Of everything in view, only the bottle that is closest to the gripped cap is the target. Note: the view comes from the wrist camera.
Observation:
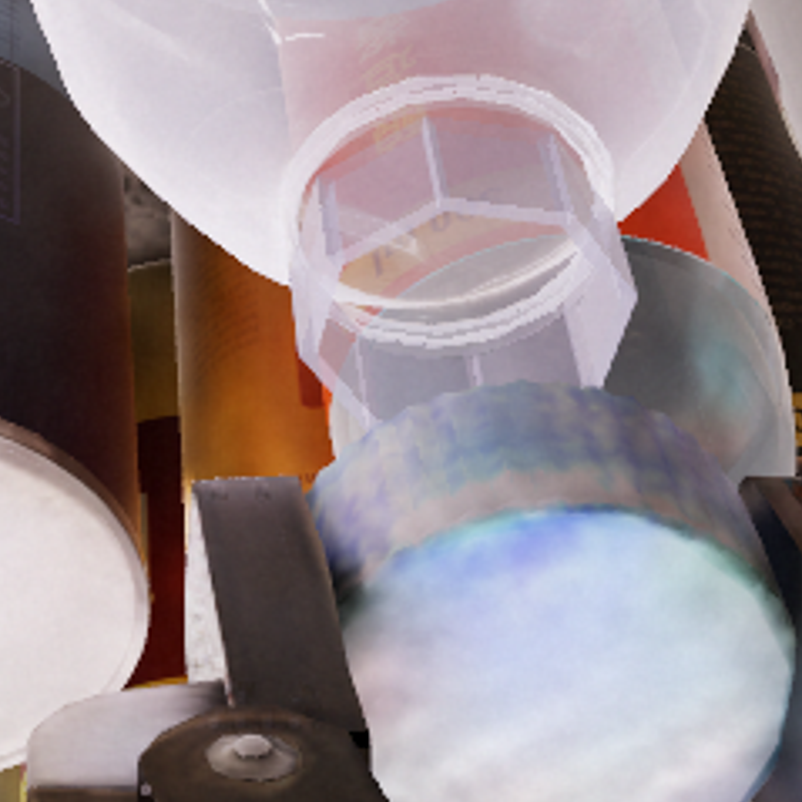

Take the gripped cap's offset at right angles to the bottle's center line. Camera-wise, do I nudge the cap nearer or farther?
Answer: farther

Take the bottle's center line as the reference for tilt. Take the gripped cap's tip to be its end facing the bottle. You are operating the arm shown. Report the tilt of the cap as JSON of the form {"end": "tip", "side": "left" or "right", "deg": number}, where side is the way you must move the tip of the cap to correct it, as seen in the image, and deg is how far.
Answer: {"end": "tip", "side": "right", "deg": 3}

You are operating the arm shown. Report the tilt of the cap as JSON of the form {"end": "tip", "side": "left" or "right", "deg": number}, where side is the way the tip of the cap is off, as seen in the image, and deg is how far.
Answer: {"end": "tip", "side": "left", "deg": 3}

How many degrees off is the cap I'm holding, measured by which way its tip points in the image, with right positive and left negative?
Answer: -3°

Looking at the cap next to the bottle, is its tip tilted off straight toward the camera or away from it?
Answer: Its tip is tilted off away from the camera.

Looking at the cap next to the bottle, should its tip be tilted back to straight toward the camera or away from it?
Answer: Its tip should be tilted back toward the camera.
